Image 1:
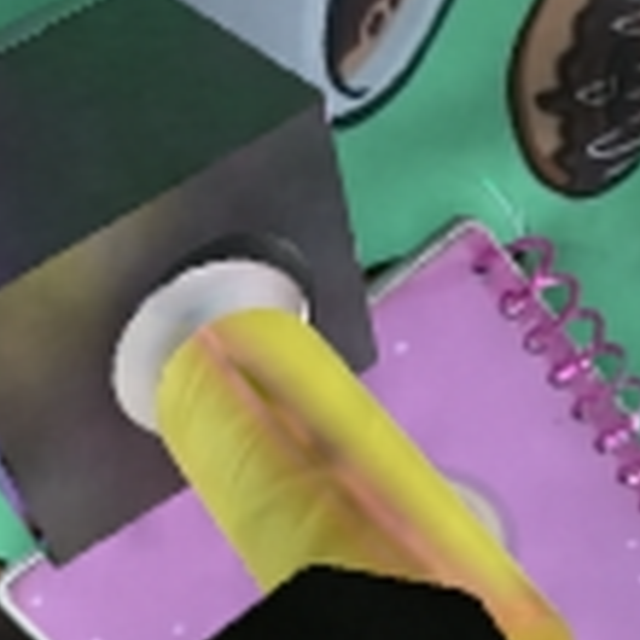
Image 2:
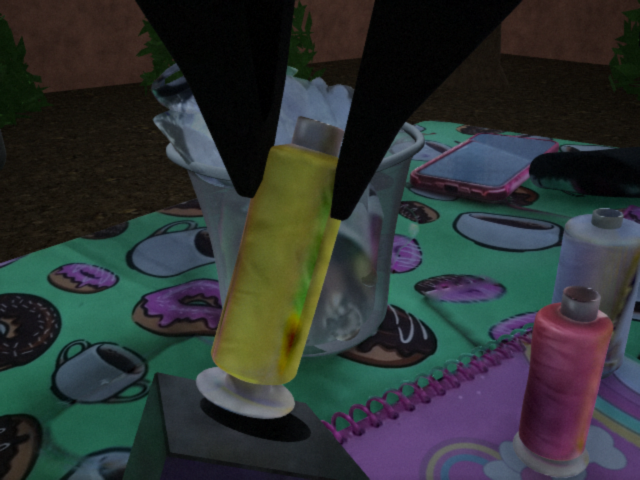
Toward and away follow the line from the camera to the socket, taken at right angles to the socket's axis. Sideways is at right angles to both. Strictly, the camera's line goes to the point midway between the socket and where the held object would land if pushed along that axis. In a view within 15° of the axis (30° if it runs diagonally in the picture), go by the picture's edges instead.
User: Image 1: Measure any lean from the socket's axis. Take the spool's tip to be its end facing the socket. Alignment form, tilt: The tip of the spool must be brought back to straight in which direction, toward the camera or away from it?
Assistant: The tip must be brought back 6° toward the camera.

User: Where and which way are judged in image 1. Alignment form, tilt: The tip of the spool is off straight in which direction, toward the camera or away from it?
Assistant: The tip is off straight by 6° away from the camera.

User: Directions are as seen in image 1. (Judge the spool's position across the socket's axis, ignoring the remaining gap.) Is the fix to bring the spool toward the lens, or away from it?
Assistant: Away from the lens, 6.1 mm.

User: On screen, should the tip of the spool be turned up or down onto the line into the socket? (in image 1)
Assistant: down

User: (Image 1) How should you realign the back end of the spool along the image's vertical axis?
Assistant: Tilt it up

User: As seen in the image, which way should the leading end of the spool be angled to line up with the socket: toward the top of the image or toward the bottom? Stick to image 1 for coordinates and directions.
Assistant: bottom
